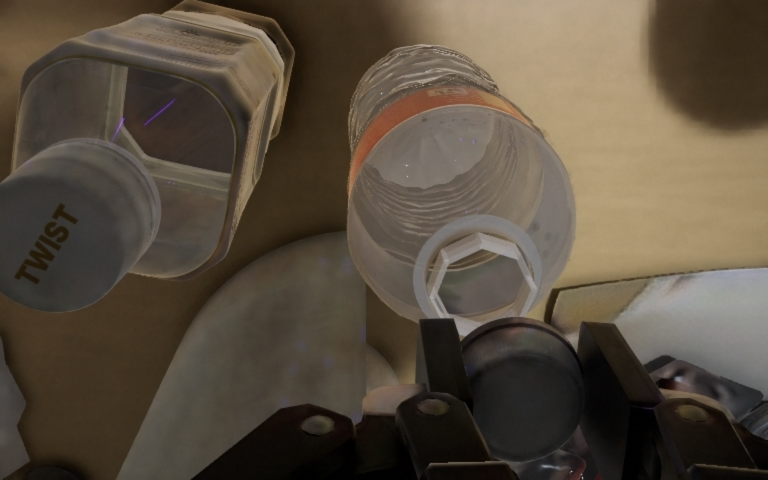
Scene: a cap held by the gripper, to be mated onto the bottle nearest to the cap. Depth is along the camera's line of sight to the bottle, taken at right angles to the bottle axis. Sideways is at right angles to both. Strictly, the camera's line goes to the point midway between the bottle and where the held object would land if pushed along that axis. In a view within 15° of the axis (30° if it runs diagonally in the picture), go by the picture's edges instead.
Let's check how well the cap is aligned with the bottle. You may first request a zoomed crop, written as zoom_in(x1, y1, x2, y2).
zoom_in(360, 120, 720, 480)
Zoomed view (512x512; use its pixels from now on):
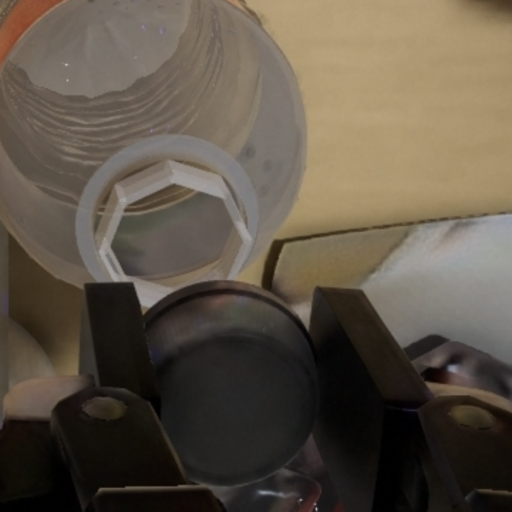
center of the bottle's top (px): [175, 246]
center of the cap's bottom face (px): [217, 371]
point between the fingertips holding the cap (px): [214, 344]
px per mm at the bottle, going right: 6.2
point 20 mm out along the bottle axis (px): [195, 303]
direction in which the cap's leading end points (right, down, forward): [-0.01, -0.31, 0.95]
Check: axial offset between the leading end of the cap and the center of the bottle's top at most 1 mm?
no
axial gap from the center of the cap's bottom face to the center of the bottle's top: 17 mm
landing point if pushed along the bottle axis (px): [198, 318]
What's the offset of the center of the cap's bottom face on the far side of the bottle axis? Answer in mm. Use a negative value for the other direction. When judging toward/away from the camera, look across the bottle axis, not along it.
14
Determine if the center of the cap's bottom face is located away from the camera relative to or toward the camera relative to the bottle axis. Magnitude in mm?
14 mm away
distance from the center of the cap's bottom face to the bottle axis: 14 mm
